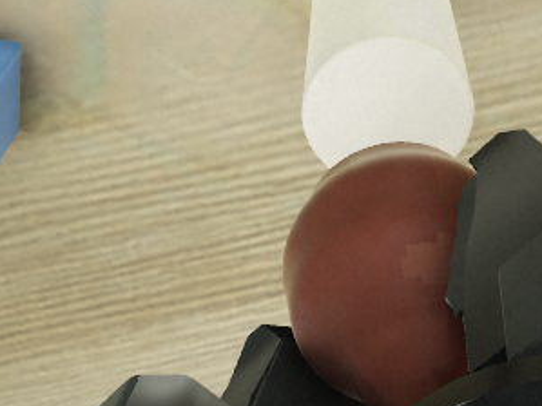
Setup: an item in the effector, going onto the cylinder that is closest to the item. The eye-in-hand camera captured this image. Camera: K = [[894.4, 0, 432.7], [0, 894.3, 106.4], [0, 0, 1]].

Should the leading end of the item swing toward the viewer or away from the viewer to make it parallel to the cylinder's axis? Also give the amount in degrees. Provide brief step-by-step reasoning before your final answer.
Leading end at (393, 215)
30 mm back along its center line: (429, 371)
If it were straight, that would be at (404, 371)
The difference has a component of 2.8 px away from the viewer
At about 6.29 px/mm, that's 2.8 / 6.29 = 0.4 mm
Its tail end leans asin(0.4 / 30) = 1° that way, so its leading end points toward the viewer
Answer: 1° away

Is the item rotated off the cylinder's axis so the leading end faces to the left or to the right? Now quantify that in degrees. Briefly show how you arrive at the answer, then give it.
Leading end at (393, 215)
30 mm back along its center line: (429, 371)
If it were straight, that would be at (404, 371)
The difference has a component of 24.3 px to the right
At about 8.7 px/mm, that's 24.3 / 8.7 = 2.8 mm
Its tail end leans asin(2.8 / 30) = 5° that way, so its leading end points to the left
Answer: 5° left

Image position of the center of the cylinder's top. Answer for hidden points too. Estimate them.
(389, 118)

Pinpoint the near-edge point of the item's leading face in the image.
(388, 139)

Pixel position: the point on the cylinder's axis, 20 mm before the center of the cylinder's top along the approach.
(394, 185)

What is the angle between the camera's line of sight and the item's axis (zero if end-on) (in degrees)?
38

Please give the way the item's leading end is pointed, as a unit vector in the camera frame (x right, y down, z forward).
[-0.17, -0.49, 0.85]

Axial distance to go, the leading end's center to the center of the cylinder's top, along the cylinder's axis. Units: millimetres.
27.1 mm

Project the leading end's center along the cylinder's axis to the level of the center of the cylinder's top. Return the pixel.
(387, 121)
